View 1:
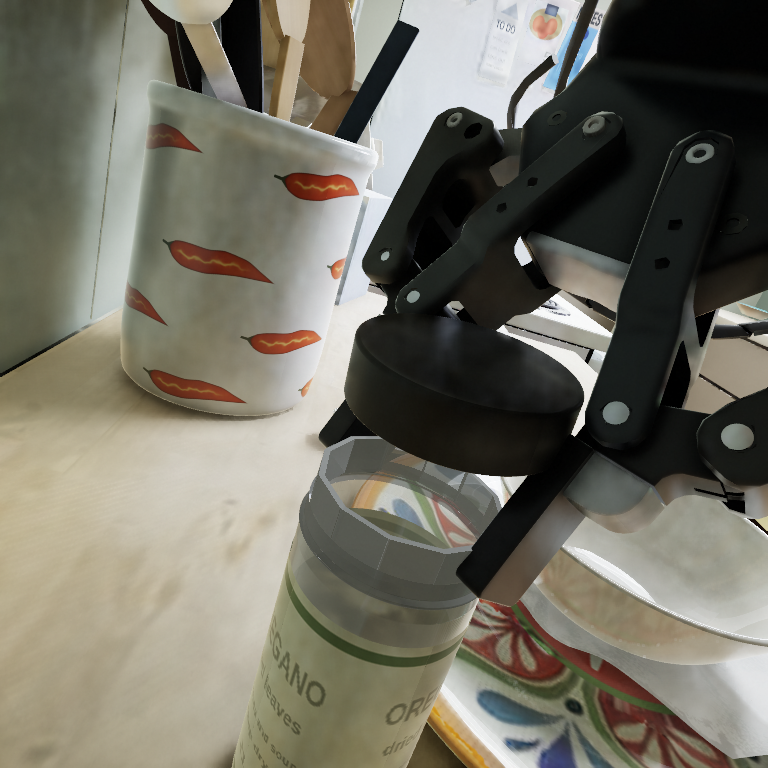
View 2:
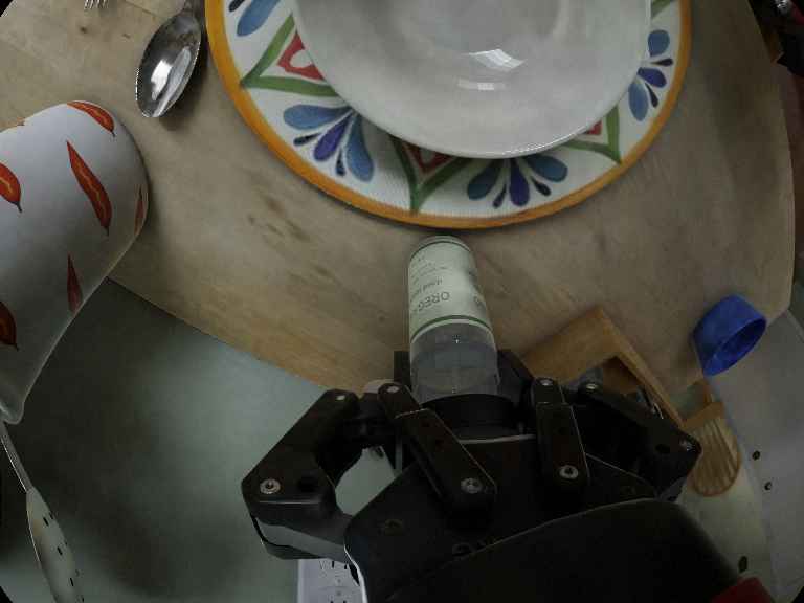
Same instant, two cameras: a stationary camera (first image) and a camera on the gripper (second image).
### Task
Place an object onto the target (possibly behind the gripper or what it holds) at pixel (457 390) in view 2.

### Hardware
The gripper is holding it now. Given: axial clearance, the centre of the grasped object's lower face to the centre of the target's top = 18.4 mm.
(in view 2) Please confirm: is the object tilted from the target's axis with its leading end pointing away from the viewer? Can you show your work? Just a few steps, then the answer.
If it were straight, the object would be seen about 63° from end-on
It's seen about 69° from end-on
Its rear end leans 69 - 63 = 6° away from the viewer, so its leading end points toward the viewer
Answer: no
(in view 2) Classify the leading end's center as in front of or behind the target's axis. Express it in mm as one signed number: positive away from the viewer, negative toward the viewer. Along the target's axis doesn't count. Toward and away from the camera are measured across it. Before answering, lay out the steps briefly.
View 2: leading end at [461, 417], target at [457, 390]
View 1: leading end at [453, 410], target at [414, 485]
Let g be the gap along the axis, d the offset away from view 2's camera, and s the offset to the right in view 2
s ≈ -0.2 mm
In view 2 it looks 12.7 mm out along the axis: 0.86 g + 0.52 d = 12.7
In view 1 it looks 18.8 mm out along the axis: 0.87 g - 0.44 d - 0.21 s = 18.8
Solving: g = 18.5 mm, d = -6.1 mm
Answer: -6.1
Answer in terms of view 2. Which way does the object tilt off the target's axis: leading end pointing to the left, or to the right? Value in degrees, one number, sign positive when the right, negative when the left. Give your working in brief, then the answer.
Leading end at [461, 417]
10 mm back along its center line: [463, 437]
If it were straight, that would be at [463, 437]
The difference has a component of 0.4 px to the left
At about 2.28 px/mm, that's 0.4 / 2.28 = 0.2 mm
Its rear end leans asin(0.2 / 10) = 1° that way, so its leading end points to the right
Answer: 1
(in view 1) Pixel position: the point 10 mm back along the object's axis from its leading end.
[466, 370]
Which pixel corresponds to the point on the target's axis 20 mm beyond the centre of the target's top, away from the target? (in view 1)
[442, 409]
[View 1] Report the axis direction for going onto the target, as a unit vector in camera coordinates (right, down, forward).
[-0.29, 0.89, 0.35]
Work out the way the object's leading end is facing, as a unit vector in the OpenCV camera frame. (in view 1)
[-0.22, 0.88, 0.42]
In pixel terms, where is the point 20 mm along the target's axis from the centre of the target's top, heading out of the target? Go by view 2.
[462, 425]
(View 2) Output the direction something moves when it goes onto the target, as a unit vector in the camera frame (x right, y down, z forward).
[-0.01, -0.68, 0.73]
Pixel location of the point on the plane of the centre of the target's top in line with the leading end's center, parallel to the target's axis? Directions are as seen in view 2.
[456, 383]
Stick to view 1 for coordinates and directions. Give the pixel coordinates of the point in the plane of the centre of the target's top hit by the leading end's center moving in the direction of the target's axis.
[427, 478]
